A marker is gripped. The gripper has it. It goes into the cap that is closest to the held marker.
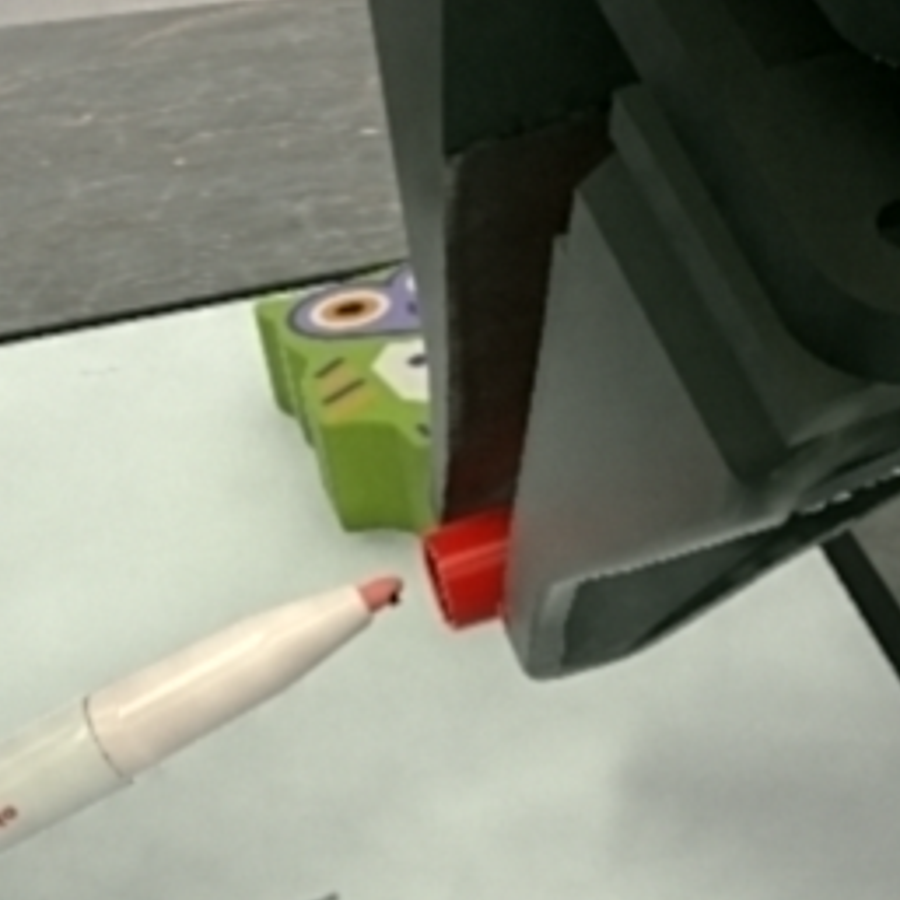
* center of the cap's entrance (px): (436, 583)
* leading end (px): (403, 582)
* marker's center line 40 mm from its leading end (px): (47, 774)
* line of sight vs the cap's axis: 82°
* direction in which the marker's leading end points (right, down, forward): [0.88, -0.48, -0.03]
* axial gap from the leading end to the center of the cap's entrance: 3.8 mm
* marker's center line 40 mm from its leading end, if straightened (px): (2, 704)
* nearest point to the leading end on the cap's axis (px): (401, 594)
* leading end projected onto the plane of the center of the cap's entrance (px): (440, 570)
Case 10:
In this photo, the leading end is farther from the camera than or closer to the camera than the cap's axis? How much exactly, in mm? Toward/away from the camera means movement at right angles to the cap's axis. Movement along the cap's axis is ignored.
Can't tell exactly from this view: somewhere between 11.0 mm closer and 1.0 mm closer. I'd look again from closer, or from another side.
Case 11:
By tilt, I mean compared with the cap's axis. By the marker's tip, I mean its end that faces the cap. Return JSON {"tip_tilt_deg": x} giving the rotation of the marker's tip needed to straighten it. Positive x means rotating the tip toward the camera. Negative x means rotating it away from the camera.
{"tip_tilt_deg": -9}
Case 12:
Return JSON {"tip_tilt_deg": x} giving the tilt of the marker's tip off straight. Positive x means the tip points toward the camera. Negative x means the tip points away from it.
{"tip_tilt_deg": 9}
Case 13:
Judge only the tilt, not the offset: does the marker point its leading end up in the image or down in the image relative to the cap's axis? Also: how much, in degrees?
up, 11°
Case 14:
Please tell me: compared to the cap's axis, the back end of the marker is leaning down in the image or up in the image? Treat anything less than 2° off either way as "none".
down
